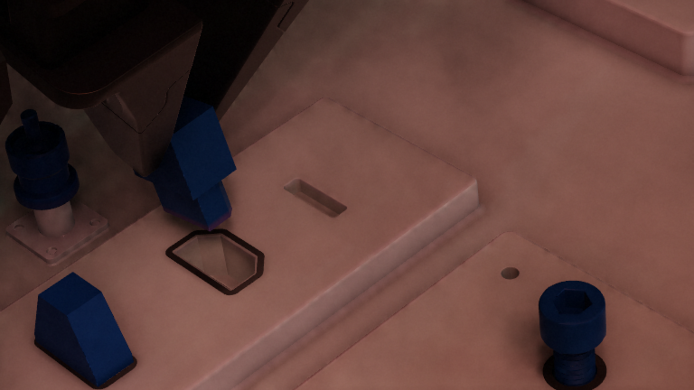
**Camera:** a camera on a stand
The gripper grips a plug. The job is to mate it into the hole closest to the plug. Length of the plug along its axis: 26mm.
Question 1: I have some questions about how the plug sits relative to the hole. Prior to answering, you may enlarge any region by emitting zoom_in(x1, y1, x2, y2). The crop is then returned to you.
zoom_in(90, 130, 290, 330)
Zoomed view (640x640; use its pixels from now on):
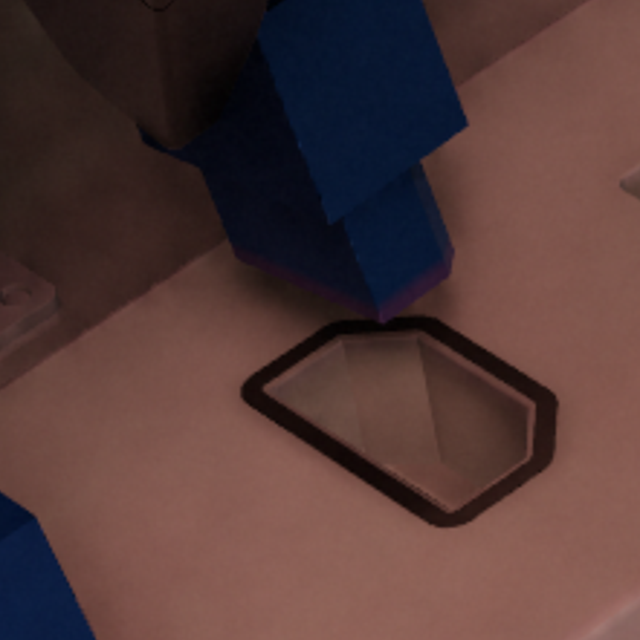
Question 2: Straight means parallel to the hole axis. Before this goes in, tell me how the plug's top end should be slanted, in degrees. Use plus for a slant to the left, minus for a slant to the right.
-9°
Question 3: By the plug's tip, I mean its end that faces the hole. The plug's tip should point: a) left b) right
a
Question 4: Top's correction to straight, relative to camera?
8° toward the camera.
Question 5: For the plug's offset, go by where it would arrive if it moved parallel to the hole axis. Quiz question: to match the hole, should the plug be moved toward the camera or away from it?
Toward it
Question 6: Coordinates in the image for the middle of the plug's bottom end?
[353, 258]
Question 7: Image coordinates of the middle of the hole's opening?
[415, 407]
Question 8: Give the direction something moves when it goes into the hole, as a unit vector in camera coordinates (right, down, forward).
[0.10, 0.76, 0.64]
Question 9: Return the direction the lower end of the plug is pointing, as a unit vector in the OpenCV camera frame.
[0.27, 0.80, 0.53]
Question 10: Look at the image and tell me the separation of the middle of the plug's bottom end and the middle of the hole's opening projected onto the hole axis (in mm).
9.1 mm
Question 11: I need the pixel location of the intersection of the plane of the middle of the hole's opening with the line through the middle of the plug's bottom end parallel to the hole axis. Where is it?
[373, 361]
